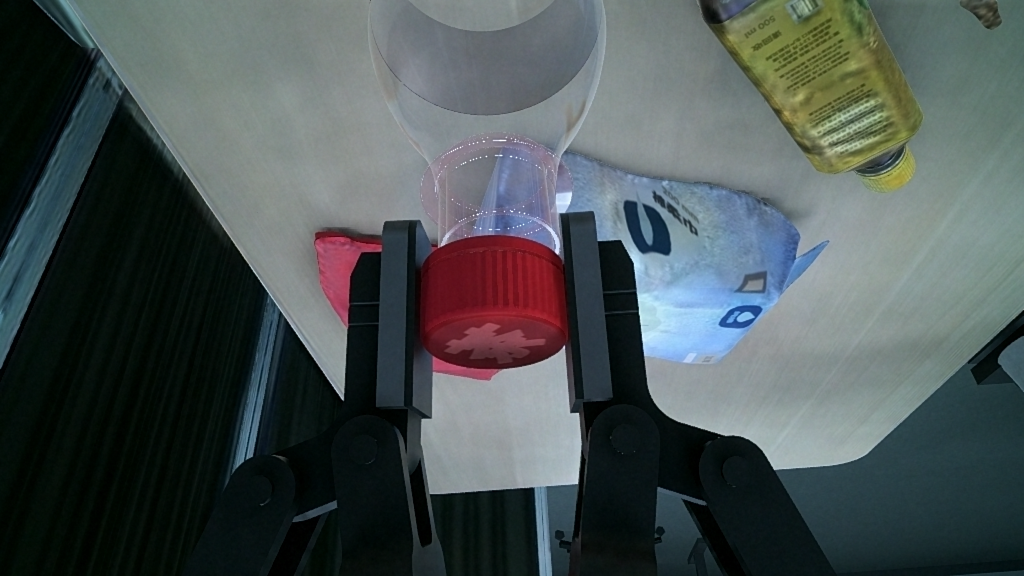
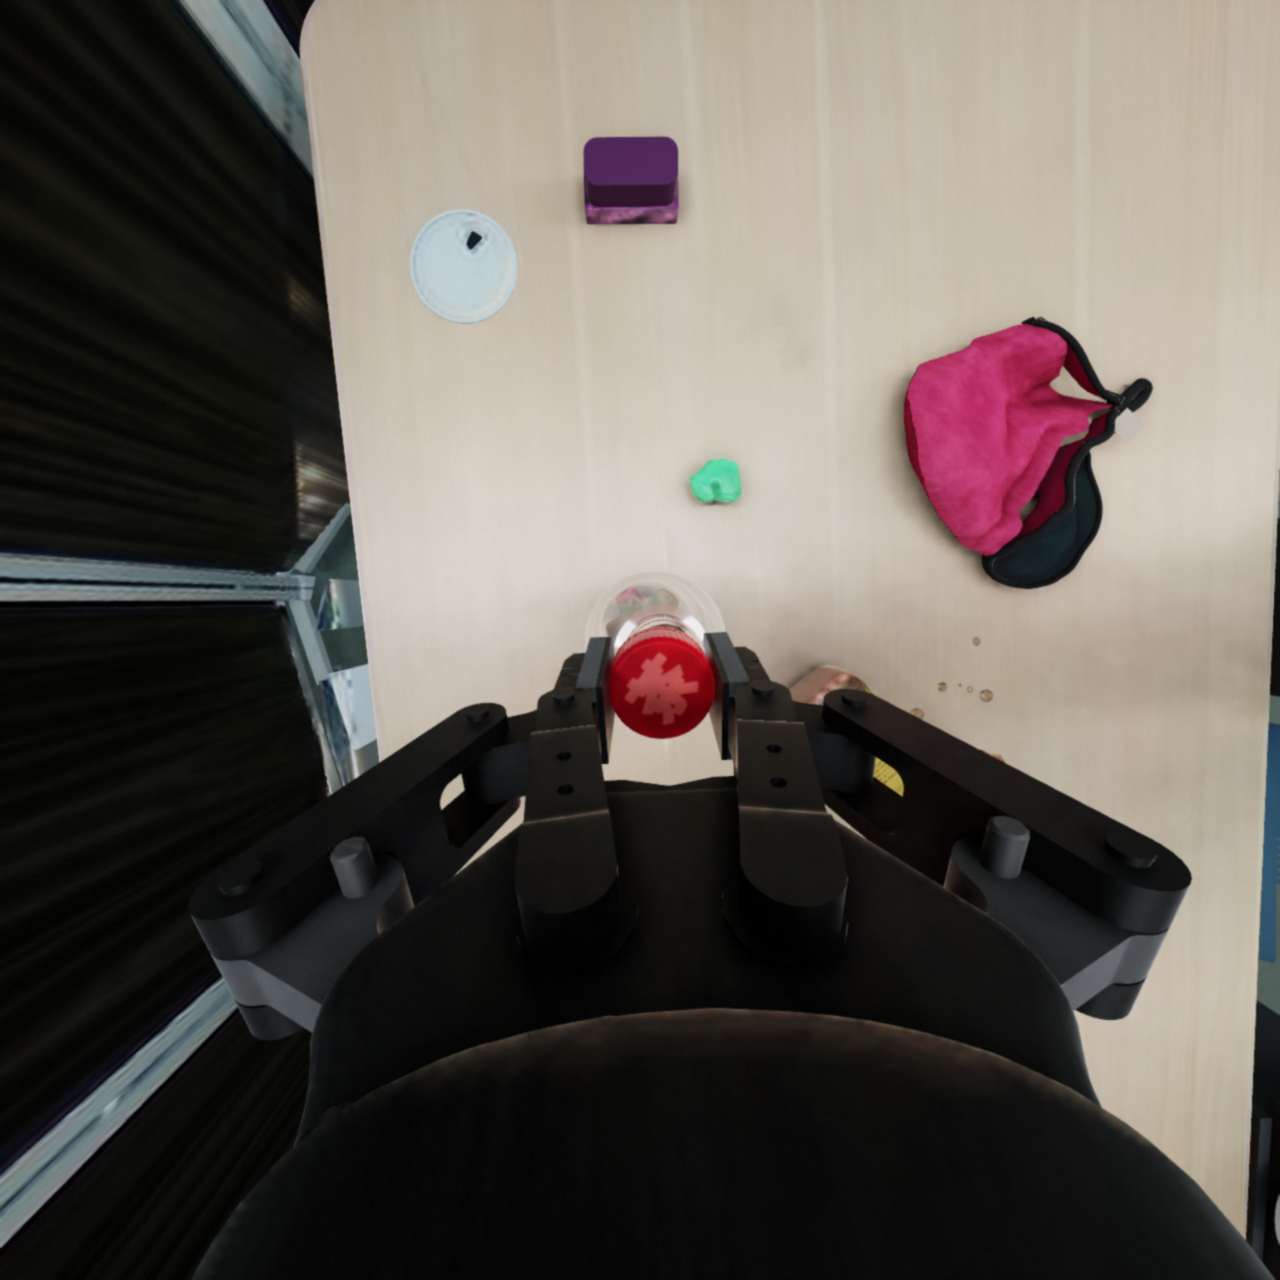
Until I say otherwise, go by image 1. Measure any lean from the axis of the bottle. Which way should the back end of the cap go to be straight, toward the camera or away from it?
Toward the camera, by 5.9°.

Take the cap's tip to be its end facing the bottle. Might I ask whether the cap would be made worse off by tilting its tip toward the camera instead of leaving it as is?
Yes

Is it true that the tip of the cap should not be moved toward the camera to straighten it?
Yes

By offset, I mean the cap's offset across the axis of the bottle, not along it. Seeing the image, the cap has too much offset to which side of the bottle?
The left

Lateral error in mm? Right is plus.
-1.6 mm

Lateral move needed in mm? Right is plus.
1.6 mm

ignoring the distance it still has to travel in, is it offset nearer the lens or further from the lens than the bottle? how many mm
further from the lens, 4.3 mm

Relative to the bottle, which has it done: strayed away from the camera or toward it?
away

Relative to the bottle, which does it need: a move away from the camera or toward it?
toward
